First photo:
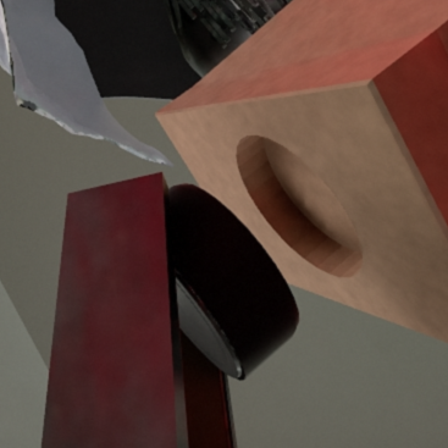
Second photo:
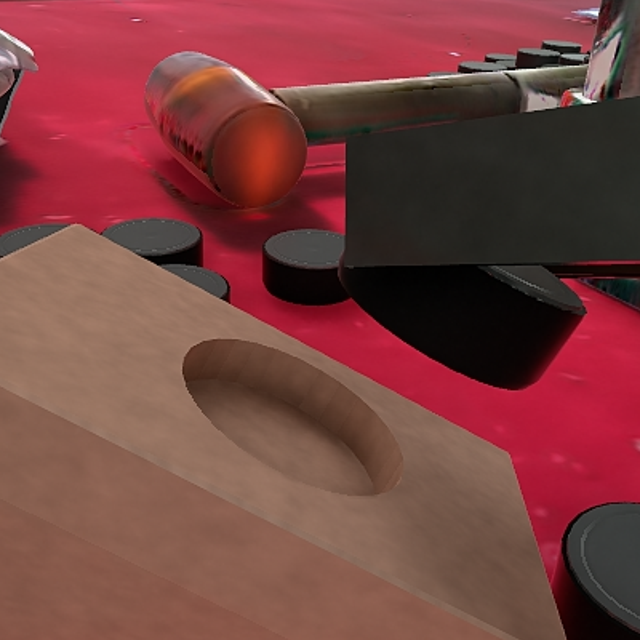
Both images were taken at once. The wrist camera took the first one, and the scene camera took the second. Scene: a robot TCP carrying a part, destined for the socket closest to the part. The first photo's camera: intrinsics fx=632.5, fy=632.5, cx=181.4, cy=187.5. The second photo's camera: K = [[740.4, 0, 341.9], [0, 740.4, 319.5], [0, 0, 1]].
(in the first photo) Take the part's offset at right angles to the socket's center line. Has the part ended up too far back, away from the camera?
No
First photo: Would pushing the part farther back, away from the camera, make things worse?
No
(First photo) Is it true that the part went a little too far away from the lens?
No
